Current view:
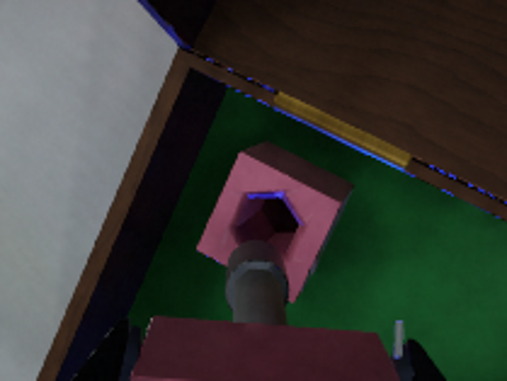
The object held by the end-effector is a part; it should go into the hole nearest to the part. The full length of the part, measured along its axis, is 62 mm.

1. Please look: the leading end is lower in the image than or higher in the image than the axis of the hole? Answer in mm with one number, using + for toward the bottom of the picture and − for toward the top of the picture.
2.8
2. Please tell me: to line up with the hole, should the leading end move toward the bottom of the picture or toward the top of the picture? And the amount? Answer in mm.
2.8 mm up
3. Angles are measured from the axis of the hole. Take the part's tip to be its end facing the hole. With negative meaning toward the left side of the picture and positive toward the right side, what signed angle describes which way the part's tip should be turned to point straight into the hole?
+15.9°
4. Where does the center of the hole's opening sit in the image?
(266, 227)
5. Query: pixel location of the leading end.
(255, 268)
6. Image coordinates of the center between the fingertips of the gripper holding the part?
(265, 360)
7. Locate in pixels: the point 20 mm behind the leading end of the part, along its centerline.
(258, 303)
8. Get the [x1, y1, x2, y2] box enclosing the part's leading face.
[226, 239, 285, 297]
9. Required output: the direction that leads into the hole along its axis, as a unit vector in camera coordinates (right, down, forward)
[0.26, -0.02, 0.97]
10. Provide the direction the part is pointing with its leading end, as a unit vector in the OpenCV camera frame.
[-0.02, -0.03, 1.00]
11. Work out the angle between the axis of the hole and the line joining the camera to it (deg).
18.9
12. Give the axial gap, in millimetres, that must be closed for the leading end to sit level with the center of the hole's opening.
22.7 mm
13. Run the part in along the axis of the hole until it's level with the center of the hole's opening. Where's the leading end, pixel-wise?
(281, 240)
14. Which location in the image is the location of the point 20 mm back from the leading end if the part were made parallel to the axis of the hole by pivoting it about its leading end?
(225, 301)
